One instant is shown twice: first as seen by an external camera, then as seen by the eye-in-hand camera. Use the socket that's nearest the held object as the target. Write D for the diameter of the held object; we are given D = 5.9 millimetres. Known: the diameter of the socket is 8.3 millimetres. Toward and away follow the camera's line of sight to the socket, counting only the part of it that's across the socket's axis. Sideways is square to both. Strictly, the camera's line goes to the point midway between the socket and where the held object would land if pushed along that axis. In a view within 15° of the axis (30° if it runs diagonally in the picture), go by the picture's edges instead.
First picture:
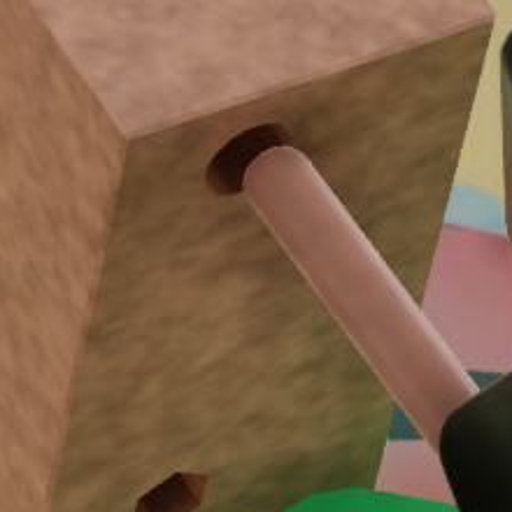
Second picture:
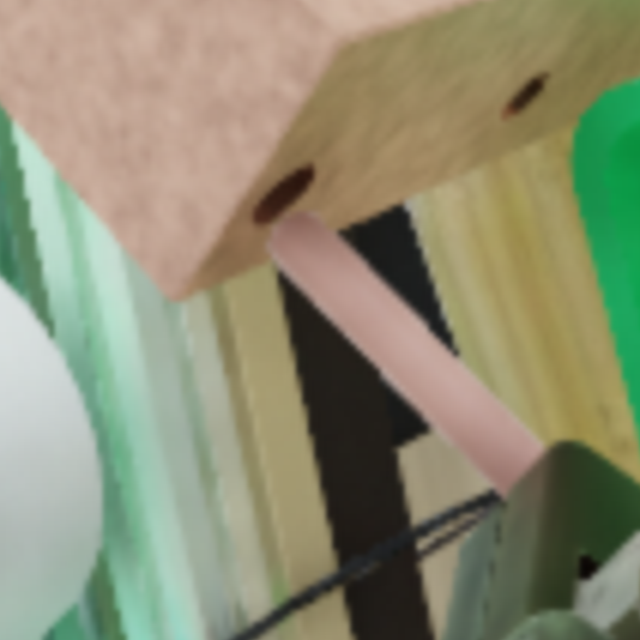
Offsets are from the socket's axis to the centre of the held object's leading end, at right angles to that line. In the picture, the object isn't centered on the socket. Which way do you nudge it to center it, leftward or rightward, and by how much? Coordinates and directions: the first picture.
Leftward, 1.0 mm
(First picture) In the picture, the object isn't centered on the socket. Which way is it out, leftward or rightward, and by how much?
Rightward, 1.0 mm
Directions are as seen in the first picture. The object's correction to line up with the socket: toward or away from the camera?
Away
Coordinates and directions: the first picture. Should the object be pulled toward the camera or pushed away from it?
pushed
